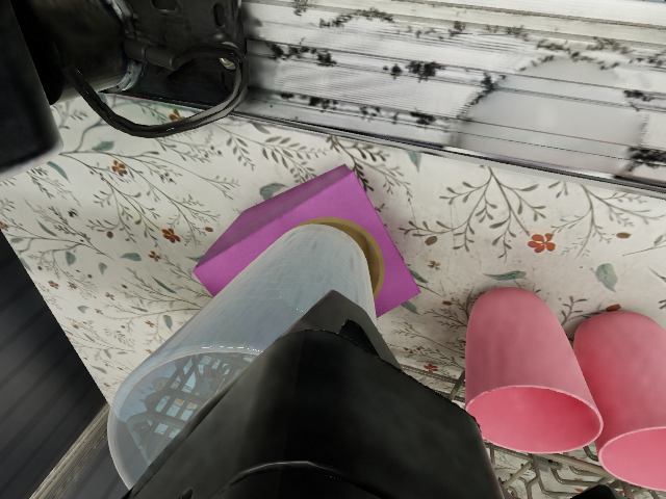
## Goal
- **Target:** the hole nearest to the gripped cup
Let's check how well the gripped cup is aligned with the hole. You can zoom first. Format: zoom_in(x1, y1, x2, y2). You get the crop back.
zoom_in(170, 170, 400, 400)
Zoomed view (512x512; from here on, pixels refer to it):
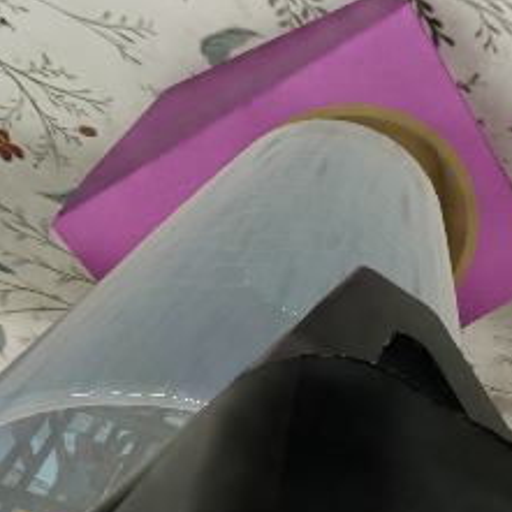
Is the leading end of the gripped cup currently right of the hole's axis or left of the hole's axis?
left
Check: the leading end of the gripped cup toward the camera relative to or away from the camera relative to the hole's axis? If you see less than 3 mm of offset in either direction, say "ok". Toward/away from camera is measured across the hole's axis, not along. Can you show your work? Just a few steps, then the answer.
Leading end at (329, 226), hole at (351, 231)
Gap along the axis ≈ 8.2 mm
Pushed straight in, it lands at (327, 216)
Its miss has a component of 19.7 px toward the camera
Scale that way ≈ 3.03 px/mm
Offset = 19.7 / 3.03 = 6.5 mm
=> toward
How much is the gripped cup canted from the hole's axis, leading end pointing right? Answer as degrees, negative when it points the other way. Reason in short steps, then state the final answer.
Leading end at (329, 226)
50 mm back along its center line: (298, 312)
If it were straight, that would be at (344, 305)
The difference has a component of 46.8 px left
At about 4.28 px/mm, that's 46.8 / 4.28 = 10.9 mm
Its rear end leans asin(10.9 / 50) = 13° that way, so its leading end points right
=> 13
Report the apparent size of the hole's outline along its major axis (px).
238
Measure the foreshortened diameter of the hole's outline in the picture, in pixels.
219
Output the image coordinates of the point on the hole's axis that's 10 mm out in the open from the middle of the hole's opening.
(354, 244)
